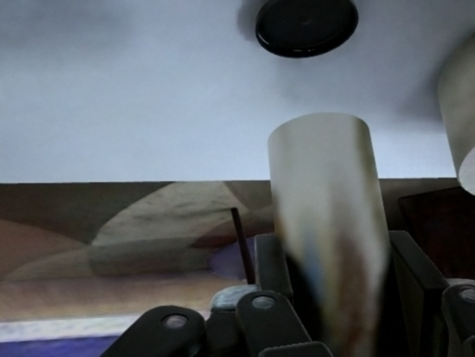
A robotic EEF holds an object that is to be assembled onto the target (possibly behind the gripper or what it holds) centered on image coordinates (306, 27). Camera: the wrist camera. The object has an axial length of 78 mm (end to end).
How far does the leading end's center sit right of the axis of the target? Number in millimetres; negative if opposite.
-1.7

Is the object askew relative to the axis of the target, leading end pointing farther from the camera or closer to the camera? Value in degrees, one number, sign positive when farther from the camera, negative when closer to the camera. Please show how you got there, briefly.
Leading end at (318, 139)
50 mm back along its center line: (339, 300)
If it were straight, that would be at (341, 301)
The difference has a component of 1.3 px closer to the camera
At about 0.71 px/mm, that's 1.3 / 0.71 = 1.8 mm
Its rear end leans asin(1.8 / 50) = 2° that way, so its leading end points farther from the camera
Answer: 2

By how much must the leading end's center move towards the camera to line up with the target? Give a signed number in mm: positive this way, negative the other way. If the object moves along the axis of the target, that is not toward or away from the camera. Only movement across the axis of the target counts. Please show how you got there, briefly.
Leading end at (318, 139), target at (306, 27)
Gap along the axis ≈ 35.1 mm
Pushed straight on, it lands at (304, 46)
Its miss has a component of 18.4 px farther from the camera
Scale that way ≈ 1.88 px/mm
Offset = 18.4 / 1.88 = 9.8 mm
Answer: 9.8
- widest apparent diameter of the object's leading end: 103 px
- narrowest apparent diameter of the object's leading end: 49 px
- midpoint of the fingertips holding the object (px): (329, 261)
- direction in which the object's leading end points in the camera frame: [-0.06, -0.90, 0.43]
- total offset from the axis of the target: 9.9 mm
